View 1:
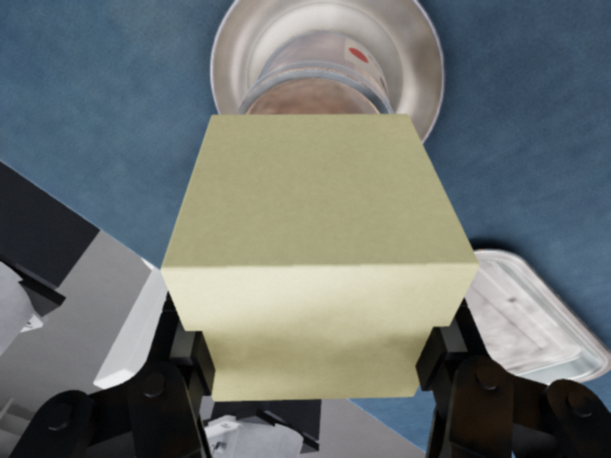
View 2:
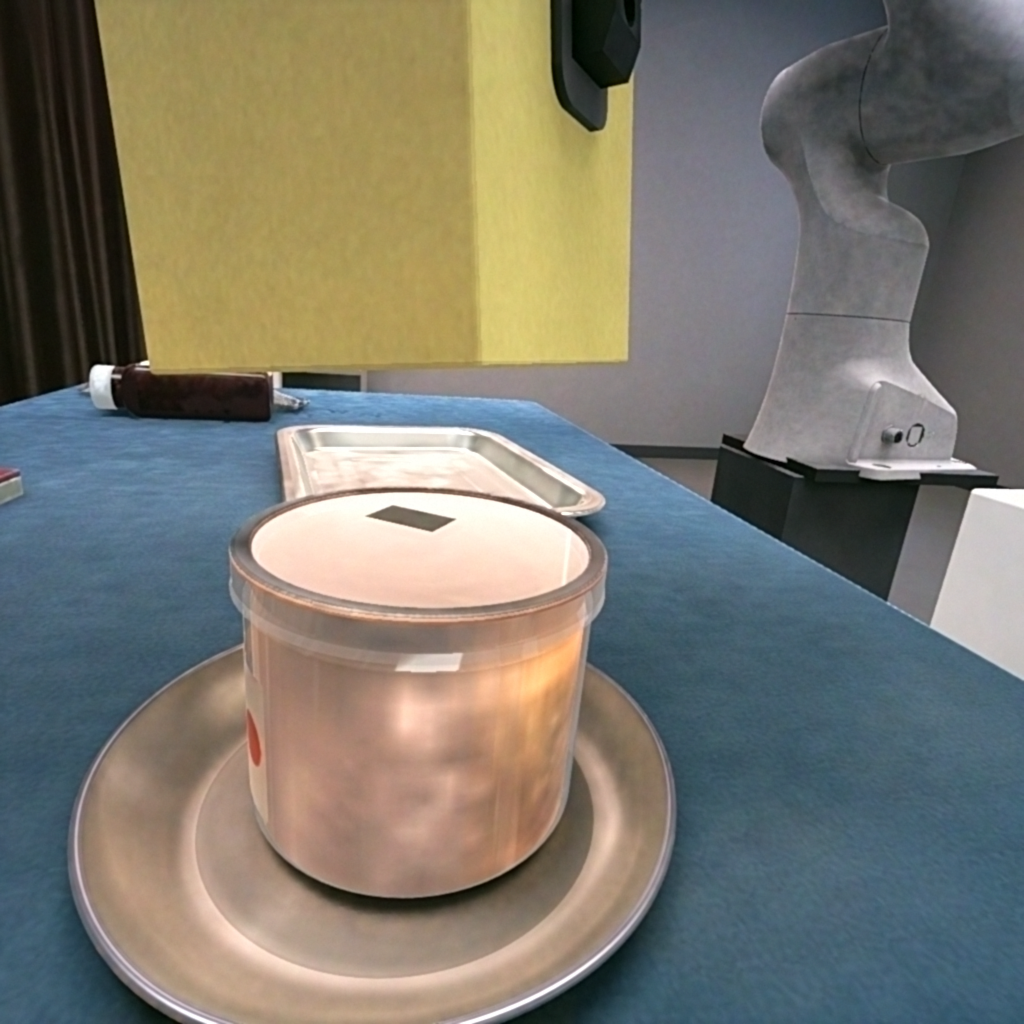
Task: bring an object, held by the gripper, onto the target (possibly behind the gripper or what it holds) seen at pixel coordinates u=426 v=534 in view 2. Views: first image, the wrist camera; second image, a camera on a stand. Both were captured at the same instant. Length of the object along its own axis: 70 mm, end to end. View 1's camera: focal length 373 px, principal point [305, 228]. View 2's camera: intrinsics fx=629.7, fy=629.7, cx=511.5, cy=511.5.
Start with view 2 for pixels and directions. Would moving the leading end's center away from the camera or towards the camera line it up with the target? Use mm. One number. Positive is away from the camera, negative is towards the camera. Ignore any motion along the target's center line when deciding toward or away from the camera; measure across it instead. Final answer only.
3.1

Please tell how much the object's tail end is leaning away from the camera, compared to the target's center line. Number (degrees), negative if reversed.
5

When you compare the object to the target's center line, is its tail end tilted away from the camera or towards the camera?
Away
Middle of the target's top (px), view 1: [313, 154]
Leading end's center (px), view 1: [309, 192]
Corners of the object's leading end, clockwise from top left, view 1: [210, 113], [408, 112], [379, 249], [235, 251]
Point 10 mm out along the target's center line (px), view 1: [311, 165]
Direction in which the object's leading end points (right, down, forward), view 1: [-0.03, -0.69, 0.72]
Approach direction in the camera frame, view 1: [0.10, -0.68, 0.73]
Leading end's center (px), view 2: [417, 368]
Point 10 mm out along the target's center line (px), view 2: [428, 492]
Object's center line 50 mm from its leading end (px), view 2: [402, 95]
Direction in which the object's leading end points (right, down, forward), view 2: [0.02, 0.97, 0.23]
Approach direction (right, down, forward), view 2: [-0.08, 0.95, 0.30]
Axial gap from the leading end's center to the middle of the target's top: 37.3 mm
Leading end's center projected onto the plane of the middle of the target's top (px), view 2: [410, 538]
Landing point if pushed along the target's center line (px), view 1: [315, 146]

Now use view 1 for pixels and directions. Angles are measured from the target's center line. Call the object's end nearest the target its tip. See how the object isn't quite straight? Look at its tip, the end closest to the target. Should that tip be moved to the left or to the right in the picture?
Right
